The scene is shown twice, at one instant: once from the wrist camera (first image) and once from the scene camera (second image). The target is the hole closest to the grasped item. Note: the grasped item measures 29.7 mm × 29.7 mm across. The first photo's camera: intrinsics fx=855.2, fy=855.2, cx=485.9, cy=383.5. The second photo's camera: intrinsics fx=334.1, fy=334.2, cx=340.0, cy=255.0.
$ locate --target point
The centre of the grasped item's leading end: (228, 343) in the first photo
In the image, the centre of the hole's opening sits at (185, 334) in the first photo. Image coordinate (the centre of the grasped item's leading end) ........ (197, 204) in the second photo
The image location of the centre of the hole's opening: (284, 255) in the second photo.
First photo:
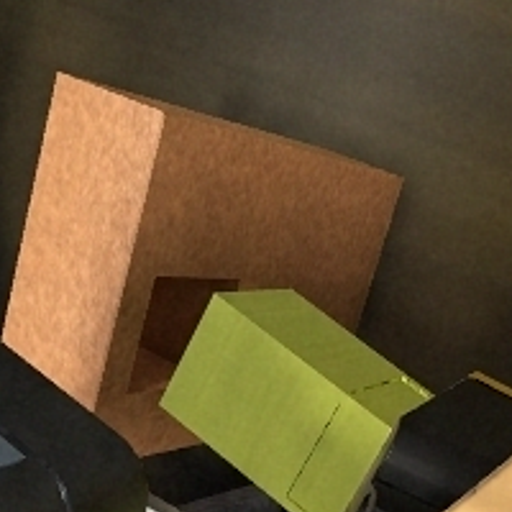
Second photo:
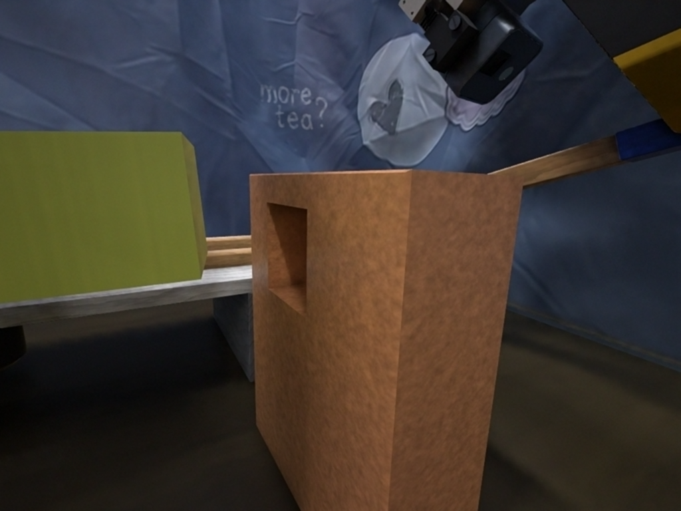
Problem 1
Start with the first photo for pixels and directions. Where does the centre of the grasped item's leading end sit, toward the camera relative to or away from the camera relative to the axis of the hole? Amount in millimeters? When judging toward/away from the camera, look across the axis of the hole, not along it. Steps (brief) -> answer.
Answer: The first photo: leading end at (228, 343), hole at (185, 334)
The second photo: leading end at (197, 204), hole at (284, 255)
Let g be the gap along the axis, d the offset away from the first photo's camera, and s the offset downward in the first photo
s ≈ -2.4 mm
In the first photo it looks 9.3 mm out along the axis: 0.79 g + 0.62 d = 9.3
In the second photo it looks -14.2 mm across the axis (down is positive): 0.84 d - 0.54 s = -14.2
Solving: g = 26.3 mm, d = -18.4 mm
Final answer: Toward, 18.4 mm
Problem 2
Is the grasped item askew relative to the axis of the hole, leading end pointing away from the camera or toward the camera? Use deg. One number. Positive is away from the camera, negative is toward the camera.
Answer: -8
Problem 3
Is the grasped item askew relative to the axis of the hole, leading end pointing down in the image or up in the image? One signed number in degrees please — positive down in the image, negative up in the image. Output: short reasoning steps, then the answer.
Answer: Leading end at (228, 343)
30 mm back along its center line: (324, 419)
If it were straight, that would be at (330, 393)
The difference has a component of 25.6 px down in the image
At about 4.48 px/mm, that's 25.6 / 4.48 = 5.7 mm
Its tail end leans asin(5.7 / 30) = 11° that way, so its leading end points up in the image
Final answer: -11
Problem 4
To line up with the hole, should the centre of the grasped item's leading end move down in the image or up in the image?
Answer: Down
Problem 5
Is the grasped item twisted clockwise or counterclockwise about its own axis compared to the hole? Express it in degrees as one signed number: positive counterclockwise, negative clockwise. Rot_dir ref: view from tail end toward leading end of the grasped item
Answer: 1
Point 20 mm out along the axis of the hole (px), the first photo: (244, 362)
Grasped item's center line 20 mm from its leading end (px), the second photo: (101, 210)
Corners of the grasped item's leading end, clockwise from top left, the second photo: (180, 131), (194, 146), (207, 252), (201, 279)
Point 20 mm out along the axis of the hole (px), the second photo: (219, 261)
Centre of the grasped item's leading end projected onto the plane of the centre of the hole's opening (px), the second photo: (296, 204)
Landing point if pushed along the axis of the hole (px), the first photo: (146, 303)
